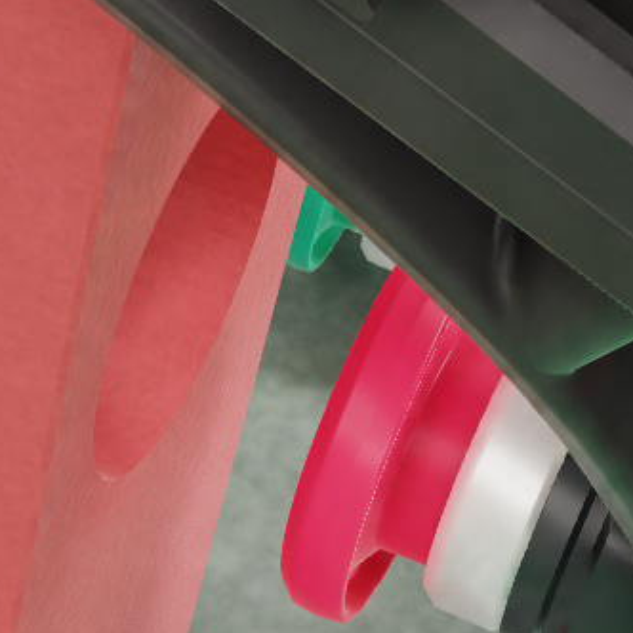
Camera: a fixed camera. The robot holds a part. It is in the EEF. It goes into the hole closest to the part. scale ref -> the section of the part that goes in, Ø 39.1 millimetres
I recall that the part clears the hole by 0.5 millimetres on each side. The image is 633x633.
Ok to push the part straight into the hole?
No. Shift the part 4.7 mm up in the image and 3.4 mm closer to the camera. Then push it straight in.
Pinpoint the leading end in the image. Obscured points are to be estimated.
(348,395)
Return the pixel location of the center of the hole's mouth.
(192,277)
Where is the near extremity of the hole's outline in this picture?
(141,255)
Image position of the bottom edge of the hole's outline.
(109,480)
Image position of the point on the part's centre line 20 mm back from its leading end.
(558,480)
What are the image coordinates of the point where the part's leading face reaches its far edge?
(376,404)
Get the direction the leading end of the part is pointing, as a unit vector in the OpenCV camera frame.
[-0.87, -0.39, 0.31]
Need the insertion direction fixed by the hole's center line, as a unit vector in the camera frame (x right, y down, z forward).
[-0.87, -0.38, 0.30]
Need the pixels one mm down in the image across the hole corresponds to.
11.0
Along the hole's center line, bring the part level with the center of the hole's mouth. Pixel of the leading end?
(180,328)
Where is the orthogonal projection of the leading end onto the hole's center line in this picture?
(363,344)
